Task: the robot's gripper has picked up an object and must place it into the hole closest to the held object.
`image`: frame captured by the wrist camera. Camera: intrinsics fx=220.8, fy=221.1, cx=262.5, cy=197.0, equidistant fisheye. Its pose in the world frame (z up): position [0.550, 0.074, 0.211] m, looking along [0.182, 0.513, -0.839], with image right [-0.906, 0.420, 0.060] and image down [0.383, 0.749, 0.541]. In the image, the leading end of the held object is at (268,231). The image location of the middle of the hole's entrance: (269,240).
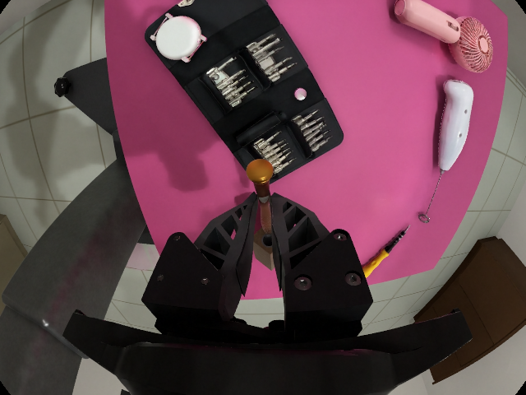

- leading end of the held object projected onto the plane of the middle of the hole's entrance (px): (268,235)

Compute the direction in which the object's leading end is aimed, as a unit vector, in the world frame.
[0.27, 0.83, -0.49]

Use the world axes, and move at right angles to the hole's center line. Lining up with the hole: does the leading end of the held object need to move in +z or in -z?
+z

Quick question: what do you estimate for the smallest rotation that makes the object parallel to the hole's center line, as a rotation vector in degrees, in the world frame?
[5, -2, -1]

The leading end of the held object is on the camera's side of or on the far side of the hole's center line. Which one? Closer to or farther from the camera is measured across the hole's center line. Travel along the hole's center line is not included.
far side

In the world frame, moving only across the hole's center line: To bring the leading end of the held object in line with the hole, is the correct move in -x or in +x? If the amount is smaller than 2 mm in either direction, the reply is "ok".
ok
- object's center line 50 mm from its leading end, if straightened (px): (266,201)
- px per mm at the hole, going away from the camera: 1.0
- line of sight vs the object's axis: 19 deg
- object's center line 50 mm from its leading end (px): (264,207)

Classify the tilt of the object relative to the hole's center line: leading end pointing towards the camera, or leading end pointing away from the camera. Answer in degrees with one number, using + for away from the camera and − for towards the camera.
6

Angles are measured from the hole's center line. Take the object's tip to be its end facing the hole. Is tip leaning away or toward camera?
away

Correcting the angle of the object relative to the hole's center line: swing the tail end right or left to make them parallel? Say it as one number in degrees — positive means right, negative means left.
1
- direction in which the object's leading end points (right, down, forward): [0.07, 0.46, 0.88]
